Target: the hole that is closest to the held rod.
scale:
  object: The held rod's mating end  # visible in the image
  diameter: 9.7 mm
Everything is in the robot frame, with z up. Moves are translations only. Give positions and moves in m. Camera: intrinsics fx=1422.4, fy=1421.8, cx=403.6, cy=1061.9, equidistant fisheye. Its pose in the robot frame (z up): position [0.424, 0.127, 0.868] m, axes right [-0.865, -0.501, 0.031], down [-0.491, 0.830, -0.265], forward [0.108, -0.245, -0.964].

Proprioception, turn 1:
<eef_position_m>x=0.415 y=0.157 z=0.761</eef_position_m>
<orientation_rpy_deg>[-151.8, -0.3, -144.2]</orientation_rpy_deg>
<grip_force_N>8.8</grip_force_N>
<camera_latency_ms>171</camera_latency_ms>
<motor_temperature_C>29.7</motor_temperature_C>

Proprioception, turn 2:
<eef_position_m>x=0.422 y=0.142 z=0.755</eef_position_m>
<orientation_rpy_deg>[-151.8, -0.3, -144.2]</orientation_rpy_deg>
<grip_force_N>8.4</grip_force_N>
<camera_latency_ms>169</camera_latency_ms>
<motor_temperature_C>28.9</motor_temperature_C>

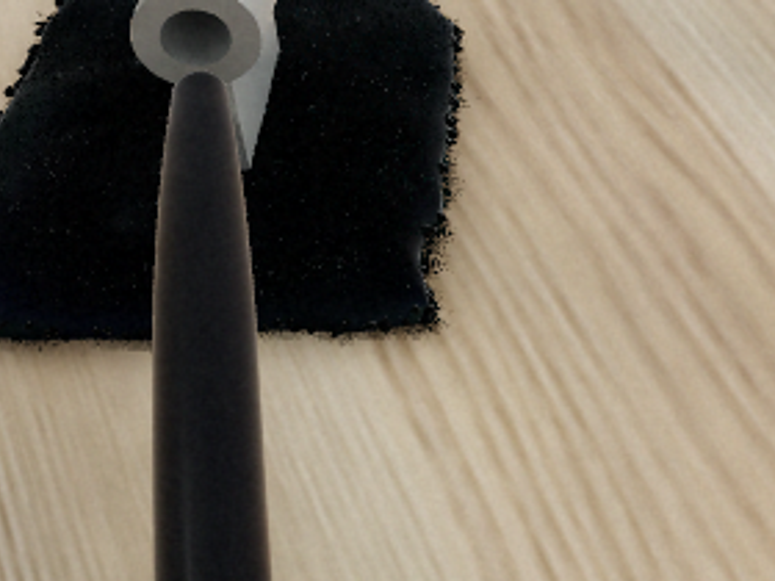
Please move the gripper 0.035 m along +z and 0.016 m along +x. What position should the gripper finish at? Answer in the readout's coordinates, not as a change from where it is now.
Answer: x=0.438 y=0.142 z=0.790
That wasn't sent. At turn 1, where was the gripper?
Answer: x=0.415 y=0.157 z=0.761
